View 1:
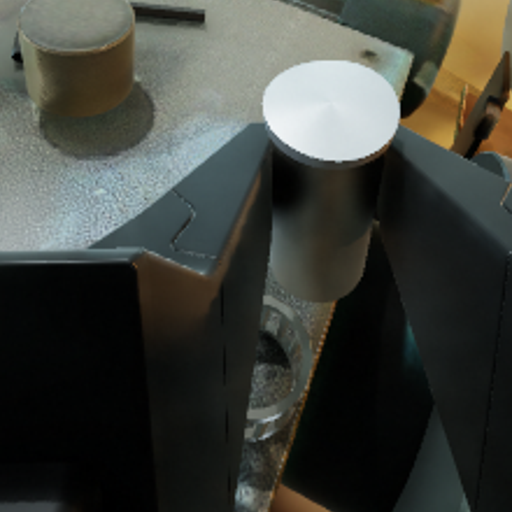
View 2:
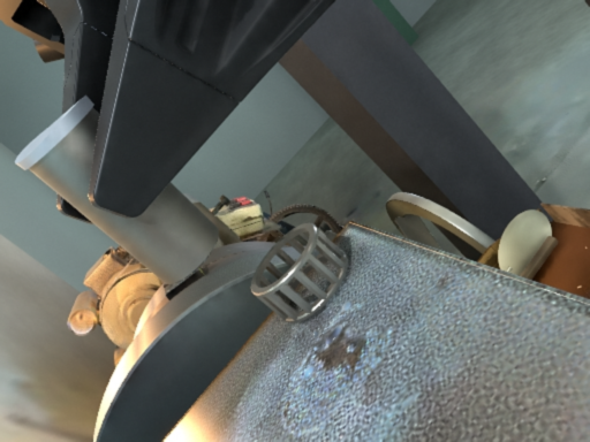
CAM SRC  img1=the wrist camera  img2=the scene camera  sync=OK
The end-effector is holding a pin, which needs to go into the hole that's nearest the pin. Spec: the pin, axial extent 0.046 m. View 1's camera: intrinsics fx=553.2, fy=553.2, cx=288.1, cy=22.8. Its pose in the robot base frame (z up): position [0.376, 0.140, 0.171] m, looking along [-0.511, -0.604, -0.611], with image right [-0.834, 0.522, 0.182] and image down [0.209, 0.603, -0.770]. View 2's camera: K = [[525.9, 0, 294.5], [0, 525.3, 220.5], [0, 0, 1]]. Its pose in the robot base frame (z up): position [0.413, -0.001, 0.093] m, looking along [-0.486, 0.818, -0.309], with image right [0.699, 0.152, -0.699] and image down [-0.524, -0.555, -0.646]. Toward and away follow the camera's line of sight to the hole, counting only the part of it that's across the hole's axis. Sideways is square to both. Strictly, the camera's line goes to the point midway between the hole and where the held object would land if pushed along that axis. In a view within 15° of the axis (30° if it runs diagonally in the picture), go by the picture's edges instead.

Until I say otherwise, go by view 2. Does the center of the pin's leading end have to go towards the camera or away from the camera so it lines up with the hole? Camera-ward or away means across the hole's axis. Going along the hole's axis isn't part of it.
towards
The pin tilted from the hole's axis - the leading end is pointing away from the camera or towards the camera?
away
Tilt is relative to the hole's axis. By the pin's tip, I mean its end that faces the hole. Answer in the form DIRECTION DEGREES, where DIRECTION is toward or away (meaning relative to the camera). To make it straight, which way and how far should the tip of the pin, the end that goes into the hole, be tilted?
toward 9.2
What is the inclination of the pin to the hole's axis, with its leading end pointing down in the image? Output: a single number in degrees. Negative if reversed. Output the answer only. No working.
2.8
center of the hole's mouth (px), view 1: [255, 351]
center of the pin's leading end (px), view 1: [317, 256]
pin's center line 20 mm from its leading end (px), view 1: [322, 199]
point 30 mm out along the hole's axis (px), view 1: [280, 282]
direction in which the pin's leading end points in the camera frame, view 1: [-0.02, 0.79, 0.61]
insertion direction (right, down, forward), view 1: [-0.18, 0.77, 0.61]
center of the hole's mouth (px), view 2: [282, 257]
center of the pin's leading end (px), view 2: [191, 255]
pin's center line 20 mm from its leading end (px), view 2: [135, 204]
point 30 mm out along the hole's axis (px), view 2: [197, 182]
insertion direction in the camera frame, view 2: [0.70, 0.65, 0.31]
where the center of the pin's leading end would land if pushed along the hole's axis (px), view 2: [241, 295]
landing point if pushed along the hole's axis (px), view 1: [300, 296]
